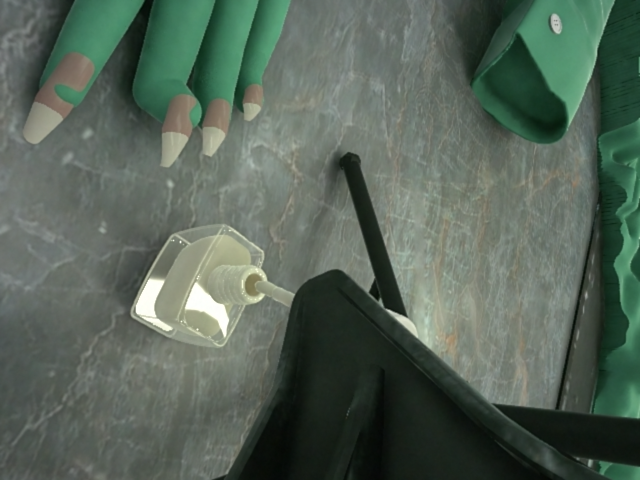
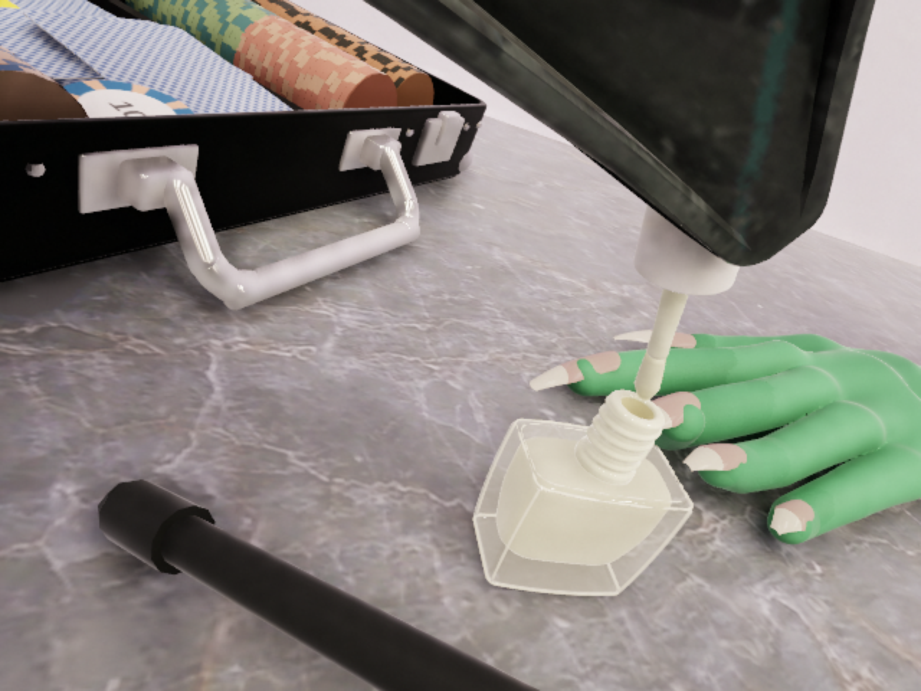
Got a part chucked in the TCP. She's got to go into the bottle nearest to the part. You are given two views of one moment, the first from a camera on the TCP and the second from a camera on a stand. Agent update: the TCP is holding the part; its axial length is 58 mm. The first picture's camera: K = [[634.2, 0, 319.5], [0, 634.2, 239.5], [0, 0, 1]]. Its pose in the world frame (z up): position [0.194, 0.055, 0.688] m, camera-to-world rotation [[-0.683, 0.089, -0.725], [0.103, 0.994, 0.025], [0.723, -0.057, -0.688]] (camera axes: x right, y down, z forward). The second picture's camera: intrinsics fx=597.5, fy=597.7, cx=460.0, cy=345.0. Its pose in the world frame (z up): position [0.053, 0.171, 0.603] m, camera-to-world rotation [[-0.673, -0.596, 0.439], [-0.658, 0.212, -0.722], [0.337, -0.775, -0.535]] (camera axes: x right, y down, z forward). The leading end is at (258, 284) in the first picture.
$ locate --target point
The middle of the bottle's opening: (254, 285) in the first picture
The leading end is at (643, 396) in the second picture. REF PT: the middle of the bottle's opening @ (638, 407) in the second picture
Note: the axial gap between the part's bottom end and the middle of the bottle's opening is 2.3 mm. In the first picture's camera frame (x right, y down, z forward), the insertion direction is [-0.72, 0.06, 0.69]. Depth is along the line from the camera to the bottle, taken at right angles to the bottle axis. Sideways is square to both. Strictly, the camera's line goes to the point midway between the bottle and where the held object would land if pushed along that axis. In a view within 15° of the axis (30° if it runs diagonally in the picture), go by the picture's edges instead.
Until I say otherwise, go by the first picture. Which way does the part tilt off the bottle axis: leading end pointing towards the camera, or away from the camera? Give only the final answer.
away
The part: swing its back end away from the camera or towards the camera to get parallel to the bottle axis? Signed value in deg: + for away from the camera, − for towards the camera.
8.8
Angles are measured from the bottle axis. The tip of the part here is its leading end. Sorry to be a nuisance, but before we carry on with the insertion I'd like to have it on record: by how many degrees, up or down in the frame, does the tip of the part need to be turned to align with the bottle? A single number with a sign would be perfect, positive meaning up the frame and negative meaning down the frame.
-15.1°
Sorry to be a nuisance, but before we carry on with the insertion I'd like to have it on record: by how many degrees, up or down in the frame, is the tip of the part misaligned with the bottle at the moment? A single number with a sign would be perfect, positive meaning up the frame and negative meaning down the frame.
+15.1°
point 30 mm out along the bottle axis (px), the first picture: (329, 284)
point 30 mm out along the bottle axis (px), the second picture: (731, 272)
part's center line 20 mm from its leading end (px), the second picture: (671, 306)
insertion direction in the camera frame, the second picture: [-0.34, 0.77, 0.53]
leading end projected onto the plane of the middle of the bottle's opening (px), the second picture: (637, 405)
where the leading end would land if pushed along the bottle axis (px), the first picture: (253, 284)
